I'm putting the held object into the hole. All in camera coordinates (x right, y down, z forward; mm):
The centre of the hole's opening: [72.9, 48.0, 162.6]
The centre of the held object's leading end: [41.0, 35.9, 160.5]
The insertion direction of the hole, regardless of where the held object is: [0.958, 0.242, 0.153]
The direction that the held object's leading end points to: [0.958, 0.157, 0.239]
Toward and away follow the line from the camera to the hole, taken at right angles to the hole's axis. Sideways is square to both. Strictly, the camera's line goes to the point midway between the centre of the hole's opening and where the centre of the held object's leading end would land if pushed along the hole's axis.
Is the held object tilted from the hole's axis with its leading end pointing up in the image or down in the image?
Up
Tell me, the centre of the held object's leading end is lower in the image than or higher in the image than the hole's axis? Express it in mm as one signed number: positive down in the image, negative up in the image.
-4.5
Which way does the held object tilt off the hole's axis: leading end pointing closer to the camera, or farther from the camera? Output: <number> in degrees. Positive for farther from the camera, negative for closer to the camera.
4
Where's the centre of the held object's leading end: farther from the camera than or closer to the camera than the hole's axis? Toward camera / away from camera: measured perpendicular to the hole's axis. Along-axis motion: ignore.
Farther
